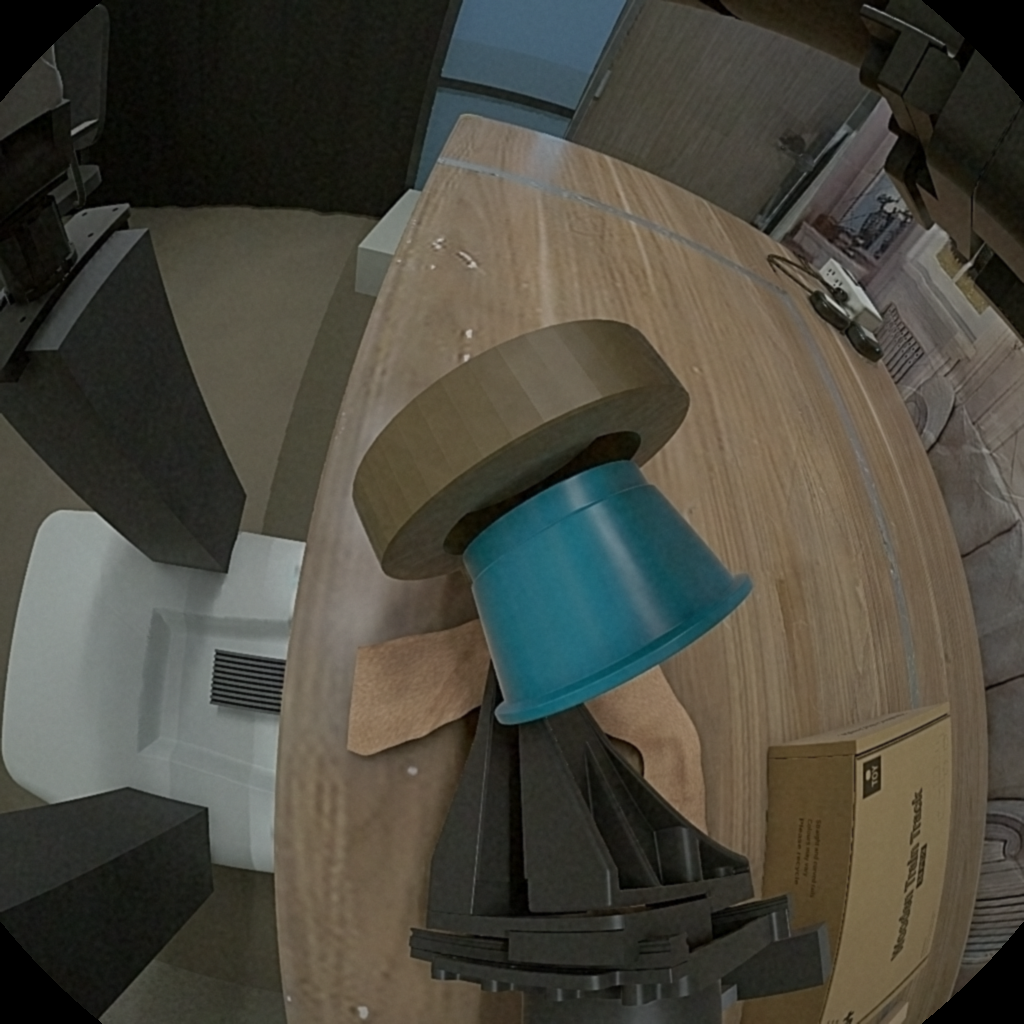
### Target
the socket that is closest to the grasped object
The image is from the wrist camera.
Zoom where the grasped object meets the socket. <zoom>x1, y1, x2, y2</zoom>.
<zoom>290, 330, 680, 720</zoom>
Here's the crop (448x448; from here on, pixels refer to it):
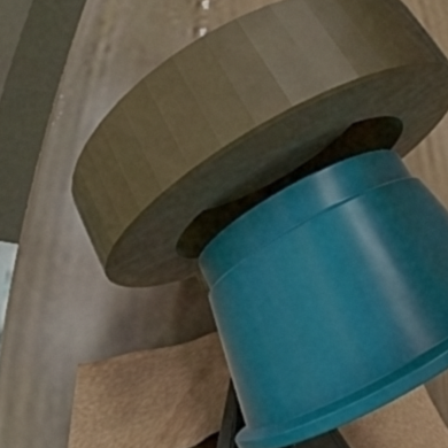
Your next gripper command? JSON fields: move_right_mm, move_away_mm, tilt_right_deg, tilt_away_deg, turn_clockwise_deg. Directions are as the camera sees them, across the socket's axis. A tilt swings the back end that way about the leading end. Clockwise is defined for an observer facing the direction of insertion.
{"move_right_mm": 0.8, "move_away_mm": -3.2, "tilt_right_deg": 1, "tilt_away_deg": 1, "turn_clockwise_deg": 0}
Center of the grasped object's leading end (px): (300, 213)
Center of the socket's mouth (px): (293, 193)
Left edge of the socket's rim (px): (183, 257)
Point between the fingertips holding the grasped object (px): (267, 368)
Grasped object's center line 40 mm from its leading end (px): (381, 361)
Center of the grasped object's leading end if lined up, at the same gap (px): (302, 209)
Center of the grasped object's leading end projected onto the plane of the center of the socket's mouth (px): (291, 198)
